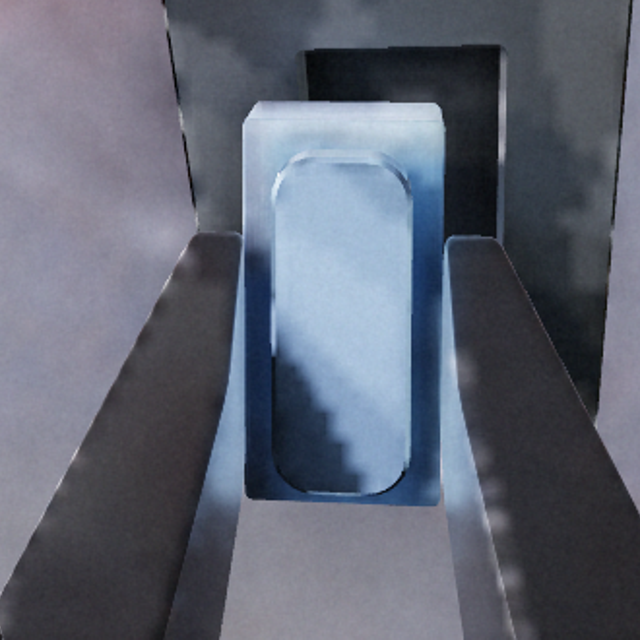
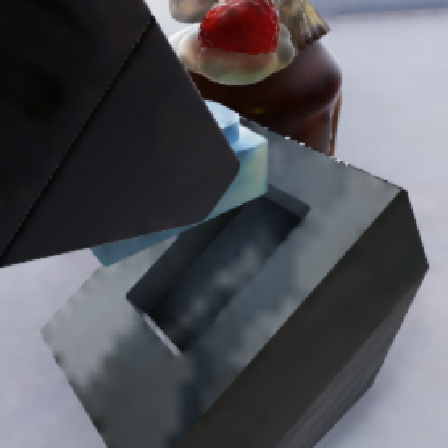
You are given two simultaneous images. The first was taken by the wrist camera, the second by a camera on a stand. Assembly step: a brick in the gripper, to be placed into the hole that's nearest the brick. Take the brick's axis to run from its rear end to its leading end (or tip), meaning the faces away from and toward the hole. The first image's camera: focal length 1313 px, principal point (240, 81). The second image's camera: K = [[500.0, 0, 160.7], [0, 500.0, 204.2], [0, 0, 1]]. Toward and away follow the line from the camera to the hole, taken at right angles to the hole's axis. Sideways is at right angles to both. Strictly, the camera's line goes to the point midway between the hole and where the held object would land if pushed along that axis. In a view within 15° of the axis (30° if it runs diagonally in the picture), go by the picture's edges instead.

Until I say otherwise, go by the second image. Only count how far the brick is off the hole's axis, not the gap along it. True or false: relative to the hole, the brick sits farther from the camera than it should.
True
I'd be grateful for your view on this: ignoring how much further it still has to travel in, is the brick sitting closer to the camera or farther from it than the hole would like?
farther
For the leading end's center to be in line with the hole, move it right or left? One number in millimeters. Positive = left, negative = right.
0
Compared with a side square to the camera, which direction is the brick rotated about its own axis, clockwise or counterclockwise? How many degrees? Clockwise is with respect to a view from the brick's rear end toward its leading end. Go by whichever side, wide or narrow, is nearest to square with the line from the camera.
28° counterclockwise
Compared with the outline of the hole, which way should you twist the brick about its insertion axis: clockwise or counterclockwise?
Twist it counterclockwise.
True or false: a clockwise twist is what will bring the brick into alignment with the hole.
False
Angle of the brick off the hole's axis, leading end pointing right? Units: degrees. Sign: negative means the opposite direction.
-29
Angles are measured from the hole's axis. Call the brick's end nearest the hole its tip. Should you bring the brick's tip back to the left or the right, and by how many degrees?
The right, 29°
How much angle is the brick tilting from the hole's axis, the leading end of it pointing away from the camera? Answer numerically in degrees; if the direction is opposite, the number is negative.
-2
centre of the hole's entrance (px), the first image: (404, 197)
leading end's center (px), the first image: (345, 281)
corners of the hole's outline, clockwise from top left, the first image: (294, 49), (507, 44), (501, 325), (318, 325)
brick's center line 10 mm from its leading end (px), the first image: (342, 314)
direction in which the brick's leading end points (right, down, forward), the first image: [0.11, -0.11, 0.99]
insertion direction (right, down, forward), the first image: [0.10, -0.57, 0.81]
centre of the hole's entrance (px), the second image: (212, 254)
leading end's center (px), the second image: (166, 204)
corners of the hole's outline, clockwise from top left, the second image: (241, 168), (313, 207), (178, 358), (123, 296)
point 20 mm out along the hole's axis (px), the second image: (157, 193)
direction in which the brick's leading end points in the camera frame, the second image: [0.10, 0.81, 0.57]
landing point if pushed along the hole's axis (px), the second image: (197, 239)
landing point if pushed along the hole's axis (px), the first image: (350, 193)
